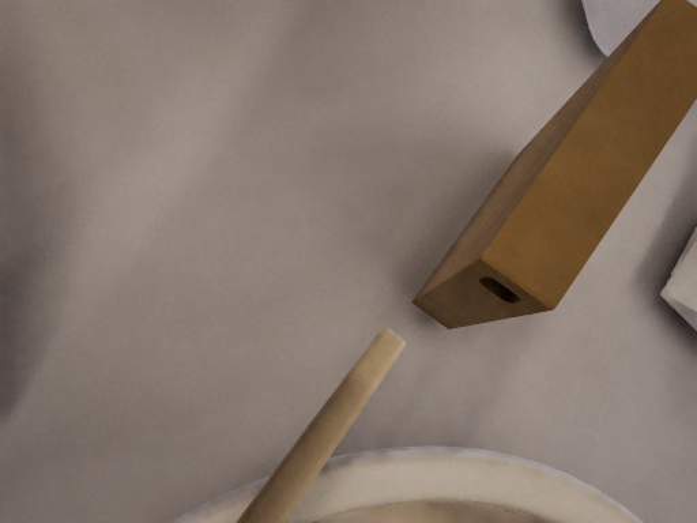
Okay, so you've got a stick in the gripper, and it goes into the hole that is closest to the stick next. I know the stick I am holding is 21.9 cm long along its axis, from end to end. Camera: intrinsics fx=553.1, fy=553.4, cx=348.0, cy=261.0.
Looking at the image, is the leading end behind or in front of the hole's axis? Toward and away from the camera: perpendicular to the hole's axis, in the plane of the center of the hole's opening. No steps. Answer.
In front

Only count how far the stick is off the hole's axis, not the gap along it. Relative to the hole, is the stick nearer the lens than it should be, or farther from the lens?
Nearer

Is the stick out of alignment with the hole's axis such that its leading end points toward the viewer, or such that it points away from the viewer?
Away

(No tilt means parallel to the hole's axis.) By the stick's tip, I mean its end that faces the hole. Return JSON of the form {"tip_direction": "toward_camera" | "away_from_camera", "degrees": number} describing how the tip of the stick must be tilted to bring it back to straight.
{"tip_direction": "toward_camera", "degrees": 8.2}
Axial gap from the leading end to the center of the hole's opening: 17.0 mm
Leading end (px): [393, 336]
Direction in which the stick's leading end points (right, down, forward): [0.59, -0.76, 0.28]
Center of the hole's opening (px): [499, 290]
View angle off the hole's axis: 75.5°
